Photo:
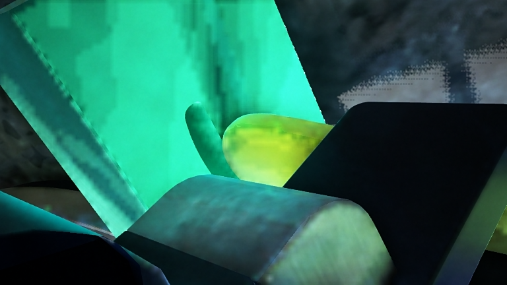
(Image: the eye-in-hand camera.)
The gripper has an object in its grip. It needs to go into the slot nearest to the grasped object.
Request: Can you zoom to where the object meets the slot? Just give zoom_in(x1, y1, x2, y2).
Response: zoom_in(110, 80, 290, 260)
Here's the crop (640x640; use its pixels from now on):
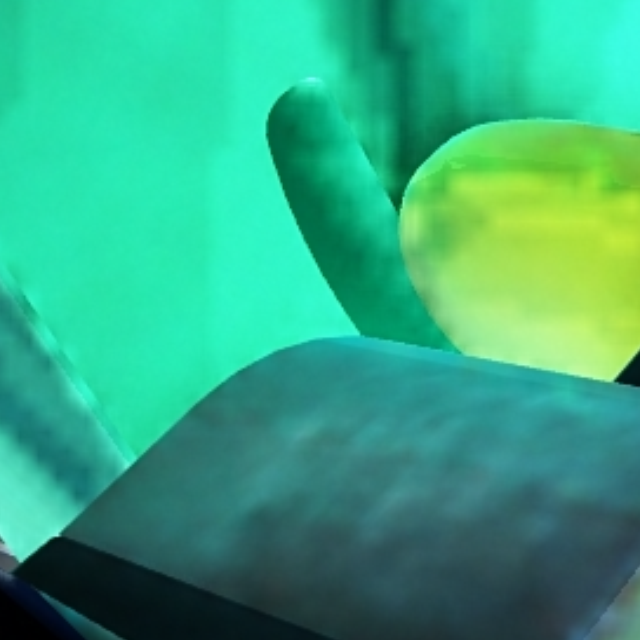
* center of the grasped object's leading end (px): [442, 277]
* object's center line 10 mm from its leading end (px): [549, 293]
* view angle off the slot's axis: 37°
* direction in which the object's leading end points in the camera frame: [-0.62, -0.07, 0.78]
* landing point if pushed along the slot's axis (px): [432, 275]
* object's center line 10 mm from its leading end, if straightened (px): [554, 297]
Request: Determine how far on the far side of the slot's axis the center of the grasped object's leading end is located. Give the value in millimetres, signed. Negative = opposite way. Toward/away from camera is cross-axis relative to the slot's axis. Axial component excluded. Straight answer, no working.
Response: +5
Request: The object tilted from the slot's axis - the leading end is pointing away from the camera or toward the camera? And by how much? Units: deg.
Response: away, 2°
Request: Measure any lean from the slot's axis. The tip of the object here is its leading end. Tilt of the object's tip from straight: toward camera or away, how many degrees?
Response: Away, 2°
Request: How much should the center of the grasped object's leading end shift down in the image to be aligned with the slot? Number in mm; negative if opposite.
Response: 0
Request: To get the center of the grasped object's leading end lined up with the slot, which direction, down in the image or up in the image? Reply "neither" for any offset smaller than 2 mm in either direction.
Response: neither
